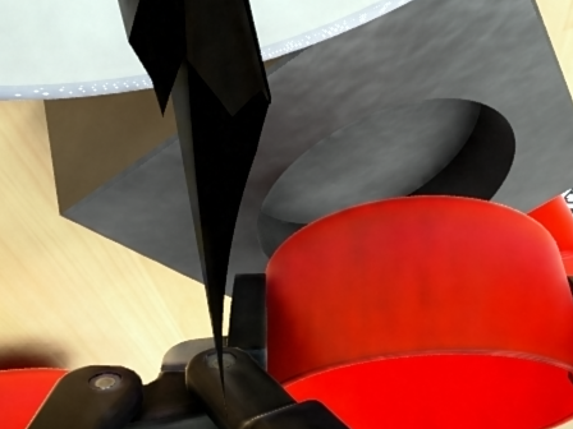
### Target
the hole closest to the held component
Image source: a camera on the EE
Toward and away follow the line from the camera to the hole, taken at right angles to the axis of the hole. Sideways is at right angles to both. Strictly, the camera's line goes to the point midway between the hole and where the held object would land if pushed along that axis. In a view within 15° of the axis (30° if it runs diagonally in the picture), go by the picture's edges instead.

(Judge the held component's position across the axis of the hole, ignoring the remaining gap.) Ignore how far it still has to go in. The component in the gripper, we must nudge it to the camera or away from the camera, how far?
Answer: Away from the camera, 12 mm.
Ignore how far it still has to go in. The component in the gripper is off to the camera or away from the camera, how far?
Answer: To the camera, 12 mm.
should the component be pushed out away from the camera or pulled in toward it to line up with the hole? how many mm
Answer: pushed out away from the camera, 12 mm
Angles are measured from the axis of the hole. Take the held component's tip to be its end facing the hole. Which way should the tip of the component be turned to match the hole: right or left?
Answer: Left
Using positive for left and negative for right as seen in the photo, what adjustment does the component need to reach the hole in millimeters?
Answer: -3 mm
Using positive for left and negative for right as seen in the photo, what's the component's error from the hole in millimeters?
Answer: +3 mm
